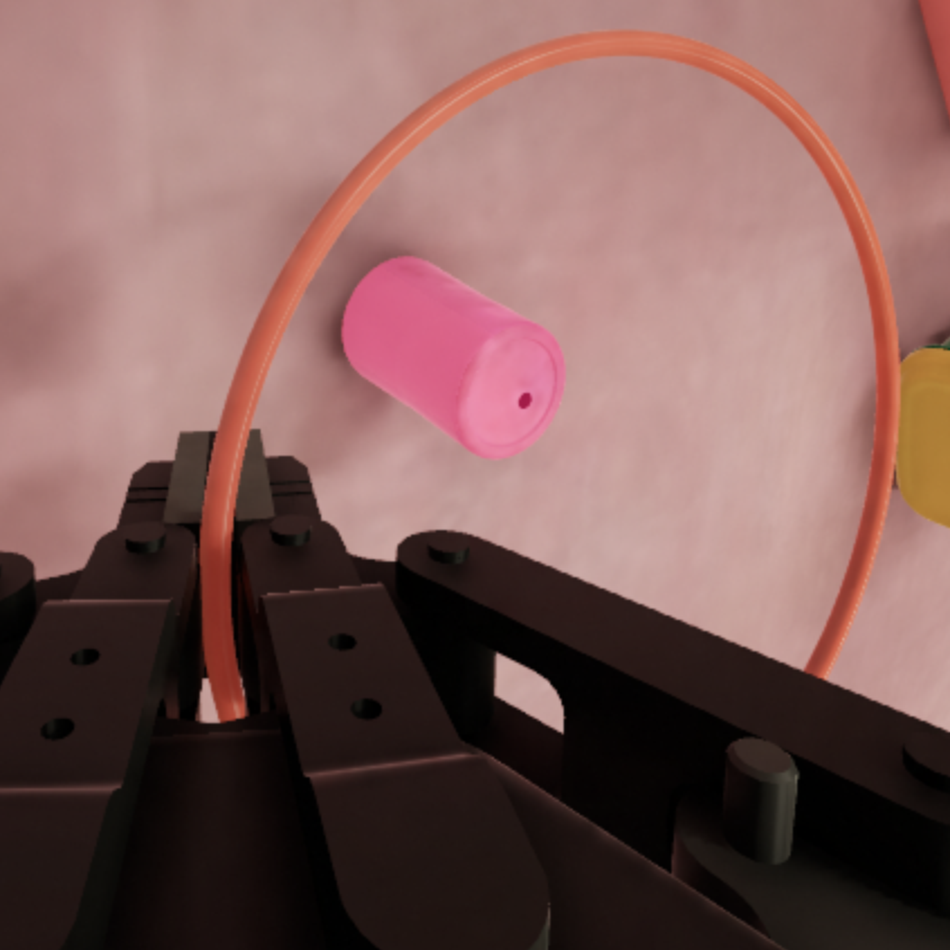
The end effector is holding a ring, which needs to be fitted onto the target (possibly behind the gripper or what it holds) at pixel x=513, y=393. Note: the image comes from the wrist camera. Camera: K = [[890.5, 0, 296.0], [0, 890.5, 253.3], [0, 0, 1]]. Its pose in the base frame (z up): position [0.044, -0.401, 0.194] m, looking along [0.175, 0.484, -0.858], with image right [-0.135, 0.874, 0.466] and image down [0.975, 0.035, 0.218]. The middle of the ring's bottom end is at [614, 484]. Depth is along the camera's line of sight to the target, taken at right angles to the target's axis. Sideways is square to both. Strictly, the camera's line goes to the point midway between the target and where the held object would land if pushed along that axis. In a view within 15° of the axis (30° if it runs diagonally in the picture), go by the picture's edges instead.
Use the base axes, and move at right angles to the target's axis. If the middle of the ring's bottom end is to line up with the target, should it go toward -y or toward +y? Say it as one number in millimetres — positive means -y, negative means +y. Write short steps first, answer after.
Move toward the bottom of the picture ≈ -5.6 mm, along [0.91, -0.41, 0.00]
Move away from the viewer ≈ 0.2 mm, along [0.41, 0.91, 0.00]
y: -5.6 × -0.41 + 0.2 × 0.91 = 2.5 mm
Answer: -2.5
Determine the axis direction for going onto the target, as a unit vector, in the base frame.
[0.00, 0.00, -1.00]
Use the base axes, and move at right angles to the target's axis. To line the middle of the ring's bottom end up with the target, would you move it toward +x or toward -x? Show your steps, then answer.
Move toward the bottom of the picture ≈ -5.6 mm, along [0.91, -0.41, 0.00]
Move away from the viewer ≈ 0.2 mm, along [0.41, 0.91, 0.00]
x: -5.6 × 0.91 + 0.2 × 0.41 = -5.0 mm
Answer: -x
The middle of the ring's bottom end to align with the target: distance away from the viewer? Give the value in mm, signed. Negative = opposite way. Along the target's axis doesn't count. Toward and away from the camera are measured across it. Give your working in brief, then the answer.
Leading end at [614, 484], target at [513, 393]
Gap along the axis ≈ 28.5 mm
Pushed straight on, it lands at [499, 418]
Its miss has a component of 0.6 px toward the viewer
Scale that way ≈ 3.72 px/mm
Offset = 0.6 / 3.72 = 0.2 mm
Answer: 0.2
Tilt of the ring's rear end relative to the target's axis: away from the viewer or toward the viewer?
toward
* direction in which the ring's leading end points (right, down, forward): [-0.45, -0.09, 0.89]
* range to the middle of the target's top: 17.7 cm
